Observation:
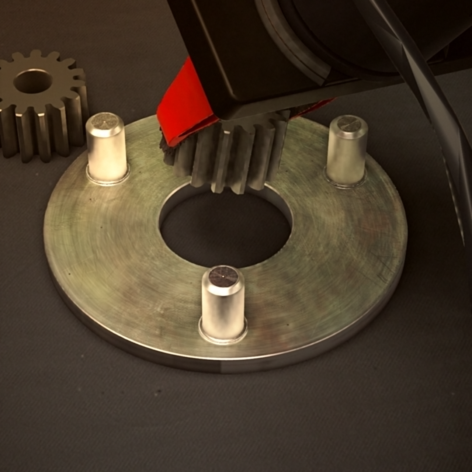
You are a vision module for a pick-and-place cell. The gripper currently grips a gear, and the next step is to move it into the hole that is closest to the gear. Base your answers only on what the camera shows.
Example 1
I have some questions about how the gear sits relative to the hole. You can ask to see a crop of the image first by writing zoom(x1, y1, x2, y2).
zoom(130, 50, 410, 330)
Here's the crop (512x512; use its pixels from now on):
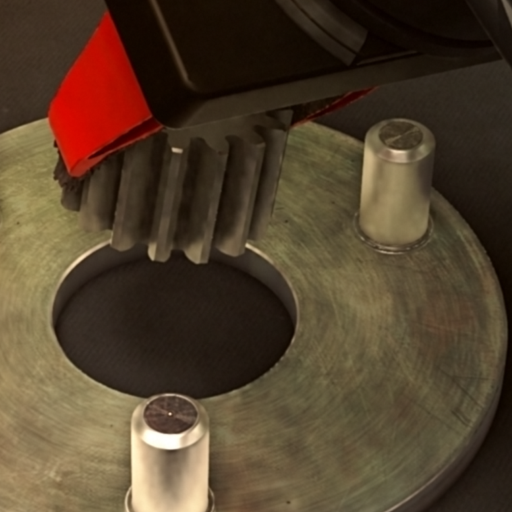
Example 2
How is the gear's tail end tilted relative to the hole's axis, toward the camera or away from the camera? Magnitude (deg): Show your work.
If it were straight, the gear would be seen about 48° from end-on
It's seen about 58° from end-on
Its tail end leans 58 - 48 = 10° away from the camera, so its leading end points toward the camera
=> 10° away
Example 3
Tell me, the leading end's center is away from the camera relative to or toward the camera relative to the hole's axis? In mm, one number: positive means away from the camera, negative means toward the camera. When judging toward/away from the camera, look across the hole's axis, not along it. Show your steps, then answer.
Leading end at (165, 205), hole at (174, 311)
Gap along the axis ≈ 31.1 mm
Pushed straight in, it lands at (165, 318)
Its miss has a component of 6.9 px toward the camera
Scale that way ≈ 3.37 px/mm
Offset = 6.9 / 3.37 = 2.0 mm
=> -2.0
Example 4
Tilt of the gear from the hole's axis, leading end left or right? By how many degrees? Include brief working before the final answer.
Leading end at (165, 205)
10 mm back along its center line: (172, 162)
If it were straight, that would be at (165, 166)
The difference has a component of 7.4 px right
At about 5.12 px/mm, that's 7.4 / 5.12 = 1.4 mm
Its tail end leans asin(1.4 / 10) = 8° that way, so its leading end points left
=> 8° left
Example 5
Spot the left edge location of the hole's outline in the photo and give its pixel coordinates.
(51, 310)
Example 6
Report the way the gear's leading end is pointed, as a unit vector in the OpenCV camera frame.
[-0.15, 0.81, 0.57]
